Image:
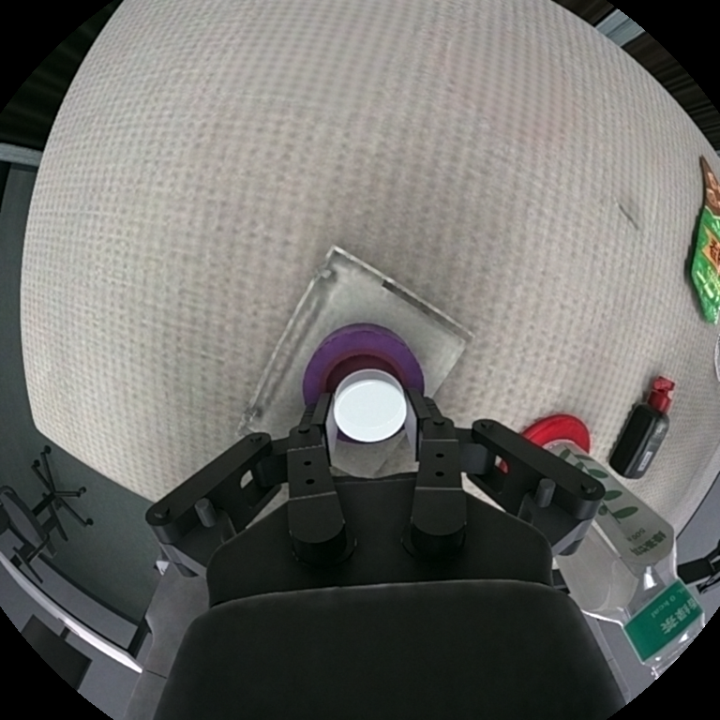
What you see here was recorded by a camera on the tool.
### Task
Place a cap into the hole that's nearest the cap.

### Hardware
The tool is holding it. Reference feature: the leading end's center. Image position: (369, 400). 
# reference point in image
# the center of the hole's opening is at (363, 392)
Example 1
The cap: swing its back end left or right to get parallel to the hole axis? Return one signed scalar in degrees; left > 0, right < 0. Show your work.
Leading end at (369, 400)
10 mm back along its center line: (370, 410)
If it were straight, that would be at (370, 408)
The difference has a component of 0.0 px right
At about 1.96 px/mm, that's 0.0 / 1.96 = 0.0 mm
Its back end leans asin(0.0 / 10) = 0° that way
=> 0
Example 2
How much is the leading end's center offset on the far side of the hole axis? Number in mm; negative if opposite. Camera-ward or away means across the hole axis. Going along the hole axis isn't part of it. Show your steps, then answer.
Leading end at (369, 400), hole at (363, 392)
Gap along the axis ≈ 4.2 mm
Pushed straight in, it lands at (369, 397)
Its miss has a component of 5.7 px farther from the camera
Scale that way ≈ 1.67 px/mm
Offset = 5.7 / 1.67 = 3.4 mm
=> 3.4
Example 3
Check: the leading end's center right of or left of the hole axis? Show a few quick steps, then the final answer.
Leading end at (369, 400), hole at (363, 392)
Gap along the axis ≈ 4.2 mm
Pushed straight in, it lands at (369, 397)
Its miss has a component of 5.2 px right
Scale that way ≈ 1.82 px/mm
Offset = 5.2 / 1.82 = 2.9 mm
=> Right
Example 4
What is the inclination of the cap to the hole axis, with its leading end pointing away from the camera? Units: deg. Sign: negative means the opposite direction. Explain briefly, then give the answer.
If it were straight, the cap would be seen about 24° from end-on
It's seen about 30° from end-on
Its back end leans 30 - 24 = 6° farther from the camera, so its leading end points closer to the camera
=> -6
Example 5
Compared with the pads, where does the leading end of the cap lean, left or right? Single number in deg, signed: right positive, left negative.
0
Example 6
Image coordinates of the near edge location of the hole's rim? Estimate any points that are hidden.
(361, 354)
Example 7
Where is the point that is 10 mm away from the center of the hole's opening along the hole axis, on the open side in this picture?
(364, 399)
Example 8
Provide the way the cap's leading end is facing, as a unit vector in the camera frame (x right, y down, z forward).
[-0.01, -0.38, 0.92]
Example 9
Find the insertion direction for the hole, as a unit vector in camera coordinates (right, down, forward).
[0.00, -0.28, 0.96]
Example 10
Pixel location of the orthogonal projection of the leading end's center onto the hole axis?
(363, 395)
